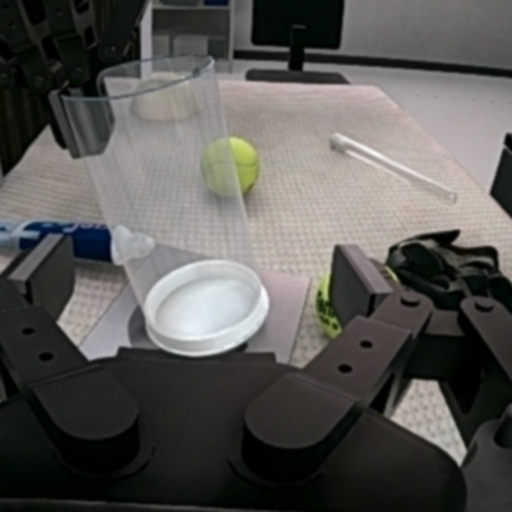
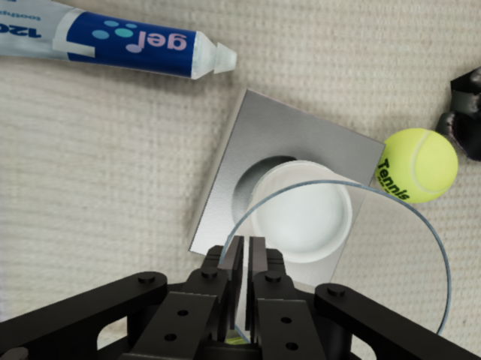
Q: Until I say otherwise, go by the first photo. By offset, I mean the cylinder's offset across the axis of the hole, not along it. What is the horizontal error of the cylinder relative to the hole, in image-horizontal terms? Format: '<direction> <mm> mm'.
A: right 10.5 mm

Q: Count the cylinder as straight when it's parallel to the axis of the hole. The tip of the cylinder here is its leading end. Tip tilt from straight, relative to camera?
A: 3° toward the camera.

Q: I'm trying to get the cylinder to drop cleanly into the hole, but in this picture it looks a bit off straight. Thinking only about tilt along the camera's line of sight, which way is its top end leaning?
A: Away from the camera

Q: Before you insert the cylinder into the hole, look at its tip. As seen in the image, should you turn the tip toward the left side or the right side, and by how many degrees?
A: The left side, 14 degrees

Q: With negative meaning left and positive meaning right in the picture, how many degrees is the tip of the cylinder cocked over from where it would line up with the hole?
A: 14°
